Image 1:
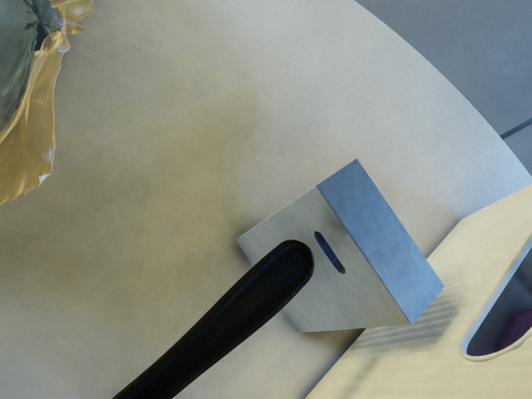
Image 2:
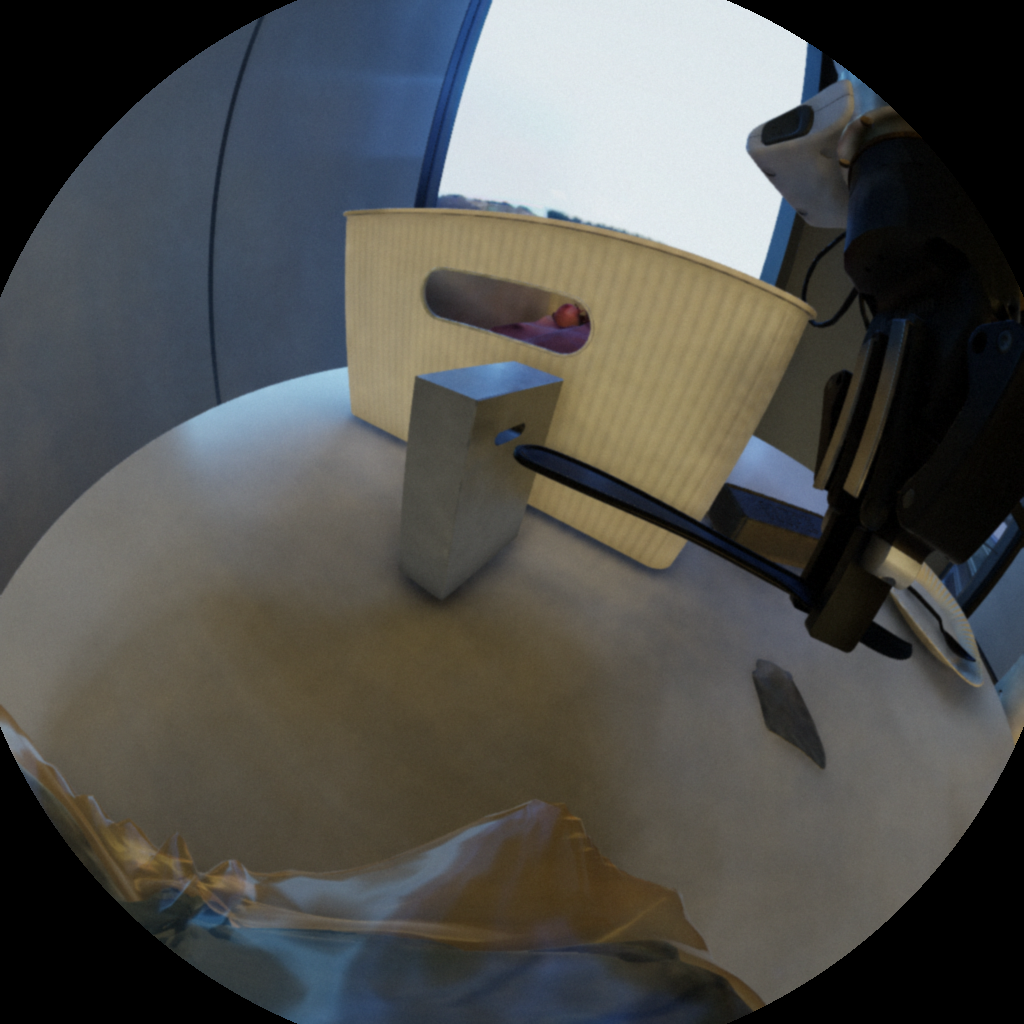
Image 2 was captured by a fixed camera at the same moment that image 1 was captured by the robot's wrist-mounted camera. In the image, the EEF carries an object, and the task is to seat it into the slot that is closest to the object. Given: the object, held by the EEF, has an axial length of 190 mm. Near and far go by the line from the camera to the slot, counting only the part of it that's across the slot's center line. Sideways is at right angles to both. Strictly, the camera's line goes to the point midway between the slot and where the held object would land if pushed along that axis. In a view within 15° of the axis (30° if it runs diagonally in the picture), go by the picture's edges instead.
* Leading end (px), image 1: (308, 248)
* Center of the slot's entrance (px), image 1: (329, 252)
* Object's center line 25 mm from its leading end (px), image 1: (268, 285)
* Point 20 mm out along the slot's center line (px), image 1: (298, 279)
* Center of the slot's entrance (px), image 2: (510, 434)
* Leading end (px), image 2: (516, 448)
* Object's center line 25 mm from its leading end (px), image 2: (579, 477)
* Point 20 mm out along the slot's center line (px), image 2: (556, 455)
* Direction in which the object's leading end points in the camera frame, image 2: [-0.86, -0.44, 0.27]
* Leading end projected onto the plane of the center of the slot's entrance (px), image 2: (500, 441)
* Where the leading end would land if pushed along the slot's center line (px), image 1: (319, 240)
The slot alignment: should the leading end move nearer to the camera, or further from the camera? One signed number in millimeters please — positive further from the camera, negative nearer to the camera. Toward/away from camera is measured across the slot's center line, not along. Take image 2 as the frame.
5.7
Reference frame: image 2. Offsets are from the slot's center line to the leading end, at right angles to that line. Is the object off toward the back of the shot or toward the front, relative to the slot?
Toward the front
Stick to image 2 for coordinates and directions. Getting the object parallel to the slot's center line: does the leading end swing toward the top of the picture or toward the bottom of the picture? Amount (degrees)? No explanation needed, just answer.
1° up
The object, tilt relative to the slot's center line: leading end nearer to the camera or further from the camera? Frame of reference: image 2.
Nearer
